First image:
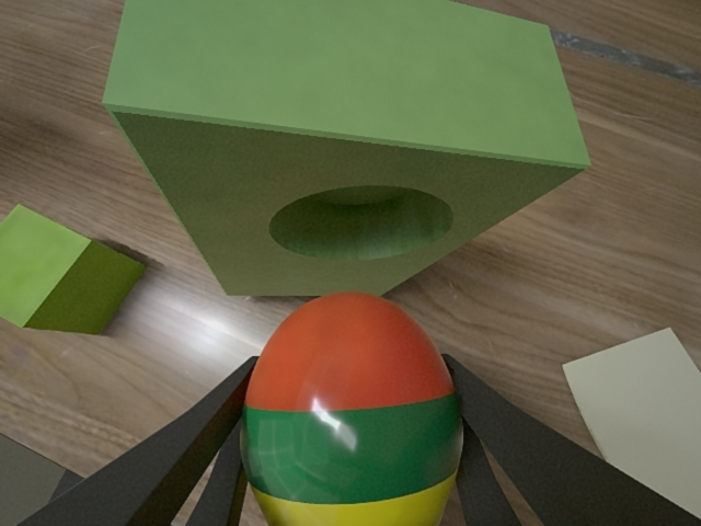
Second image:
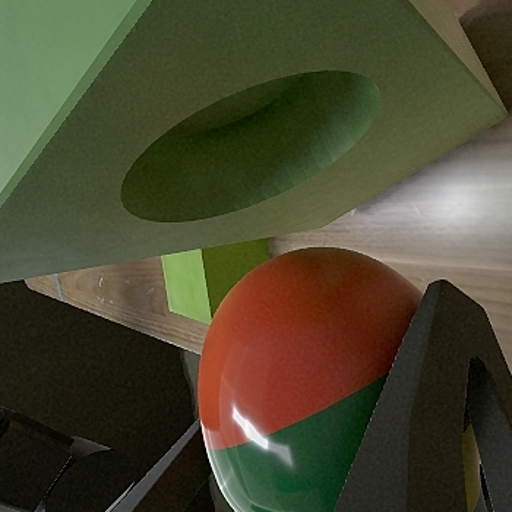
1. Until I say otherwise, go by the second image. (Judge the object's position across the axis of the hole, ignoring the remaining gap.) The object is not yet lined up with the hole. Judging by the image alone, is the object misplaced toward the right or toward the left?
Toward the left
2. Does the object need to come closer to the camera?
Yes.
